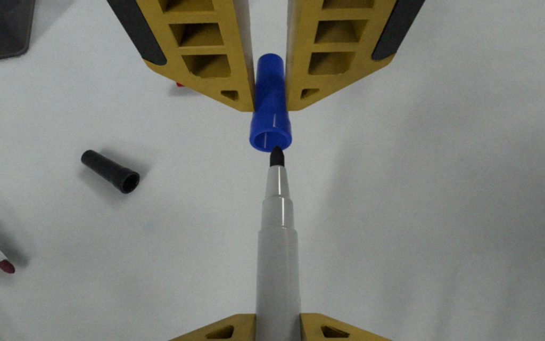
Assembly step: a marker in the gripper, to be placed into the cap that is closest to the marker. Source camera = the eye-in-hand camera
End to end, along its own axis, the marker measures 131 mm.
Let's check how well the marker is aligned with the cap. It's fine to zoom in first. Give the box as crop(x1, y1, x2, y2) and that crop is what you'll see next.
crop(240, 100, 360, 220)
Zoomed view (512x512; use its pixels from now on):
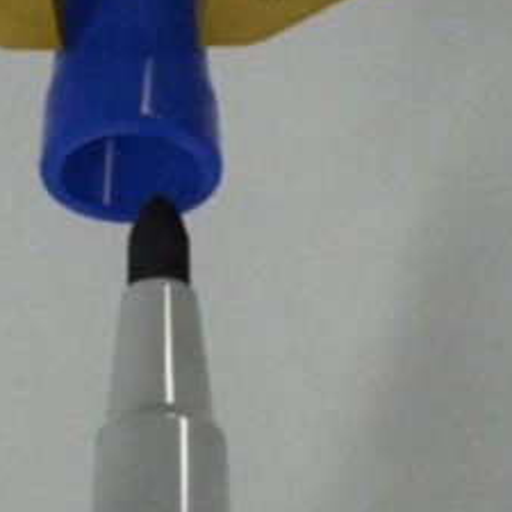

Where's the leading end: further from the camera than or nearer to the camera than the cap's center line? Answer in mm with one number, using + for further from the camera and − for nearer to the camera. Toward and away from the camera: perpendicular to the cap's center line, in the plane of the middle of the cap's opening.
-0.3
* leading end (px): [158, 196]
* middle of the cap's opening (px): [131, 176]
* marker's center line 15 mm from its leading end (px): [159, 376]
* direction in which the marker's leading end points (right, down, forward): [0.00, -0.87, 0.49]
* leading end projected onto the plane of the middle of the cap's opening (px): [157, 174]
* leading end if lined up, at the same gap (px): [131, 198]
